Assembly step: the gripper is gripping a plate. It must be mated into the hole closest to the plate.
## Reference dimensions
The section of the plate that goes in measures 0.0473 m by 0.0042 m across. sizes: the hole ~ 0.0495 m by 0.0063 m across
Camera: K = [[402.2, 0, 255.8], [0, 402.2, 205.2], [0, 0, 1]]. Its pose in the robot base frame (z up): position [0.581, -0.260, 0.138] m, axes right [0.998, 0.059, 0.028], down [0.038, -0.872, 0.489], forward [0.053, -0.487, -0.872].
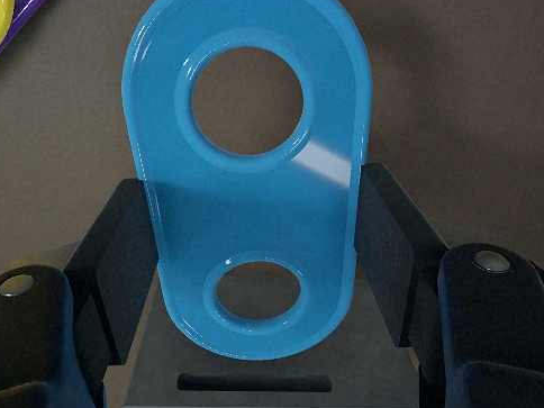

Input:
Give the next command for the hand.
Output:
Tilt the plate's tail end 6° right, pivoting on its leading end. Move the plate 1.6 mm left and 1.0 mm toward the camera. Then slide it straight in.

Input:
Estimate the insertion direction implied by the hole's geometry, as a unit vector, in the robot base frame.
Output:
[0.00, -1.00, 0.00]

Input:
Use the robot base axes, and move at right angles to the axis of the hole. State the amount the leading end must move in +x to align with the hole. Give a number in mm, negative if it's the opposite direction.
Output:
-1.7

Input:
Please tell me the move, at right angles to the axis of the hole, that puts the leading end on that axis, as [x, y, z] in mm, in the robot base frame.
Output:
[-1.7, 0.0, 0.8]

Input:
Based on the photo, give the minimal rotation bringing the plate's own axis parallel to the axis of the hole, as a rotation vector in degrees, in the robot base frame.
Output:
[-1, 0, -6]

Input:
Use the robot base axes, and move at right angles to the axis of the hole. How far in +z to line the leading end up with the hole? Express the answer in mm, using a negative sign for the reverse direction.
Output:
+0.8
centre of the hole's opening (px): (255, 382)
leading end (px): (262, 356)
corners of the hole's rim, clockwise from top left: (178, 373), (329, 375), (333, 392), (175, 390)
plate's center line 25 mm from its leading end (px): (258, 295)
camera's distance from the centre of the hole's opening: 14.0 cm
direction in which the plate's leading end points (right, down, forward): [0.05, 0.86, 0.50]
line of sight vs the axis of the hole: 37°
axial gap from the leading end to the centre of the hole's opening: 11.2 mm
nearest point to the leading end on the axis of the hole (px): (257, 358)
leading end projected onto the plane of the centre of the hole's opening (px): (260, 380)
